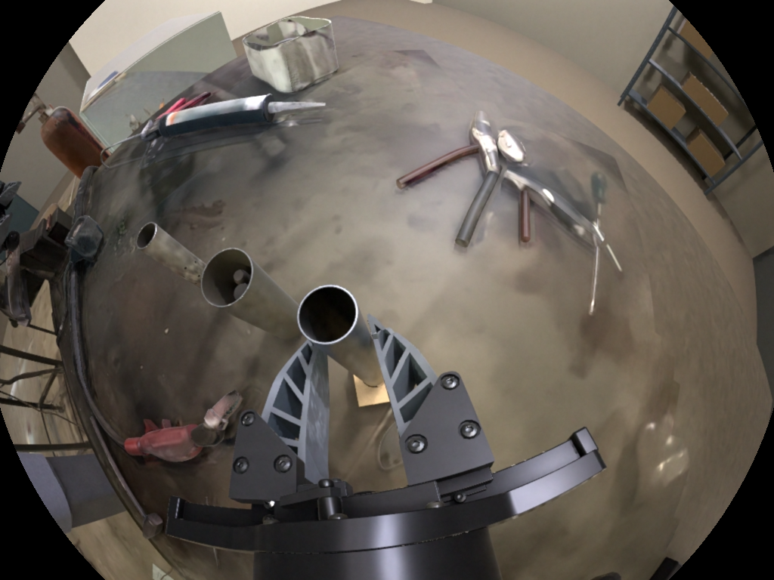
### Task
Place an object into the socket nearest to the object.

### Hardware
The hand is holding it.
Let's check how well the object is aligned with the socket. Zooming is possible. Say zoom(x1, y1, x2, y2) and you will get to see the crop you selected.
zoom(320, 330, 420, 430)
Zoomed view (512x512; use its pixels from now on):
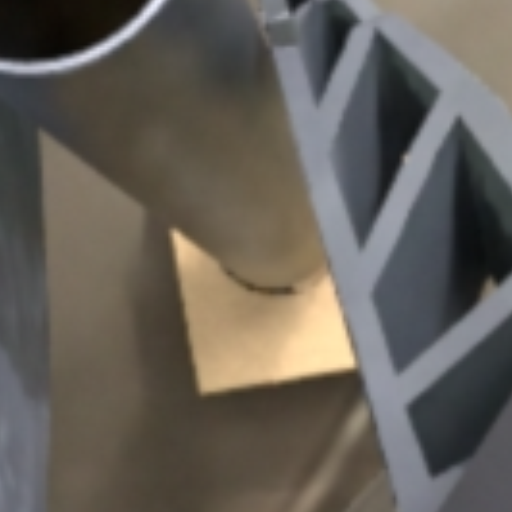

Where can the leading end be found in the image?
x=274, y=224

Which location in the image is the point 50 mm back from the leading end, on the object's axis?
x=237, y=178

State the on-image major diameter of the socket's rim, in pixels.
141 px

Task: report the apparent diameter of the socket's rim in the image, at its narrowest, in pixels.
139 px

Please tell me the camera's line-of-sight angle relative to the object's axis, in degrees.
9°

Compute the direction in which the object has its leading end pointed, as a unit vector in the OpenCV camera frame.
[0.06, 0.42, 0.91]

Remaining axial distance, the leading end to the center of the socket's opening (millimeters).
Can't tell exactly from nearly end-on: roughly 0 to 23 mm. A side view would help.

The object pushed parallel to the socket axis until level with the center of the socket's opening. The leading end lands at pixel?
x=275, y=225

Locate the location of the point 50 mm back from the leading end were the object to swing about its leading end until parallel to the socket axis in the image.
x=261, y=217

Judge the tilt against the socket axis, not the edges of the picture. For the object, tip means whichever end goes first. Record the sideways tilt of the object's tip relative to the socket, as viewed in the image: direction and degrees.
Right, 4°

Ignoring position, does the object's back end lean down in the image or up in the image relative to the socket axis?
Up

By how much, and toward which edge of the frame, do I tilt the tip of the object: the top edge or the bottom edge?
6° toward the top edge
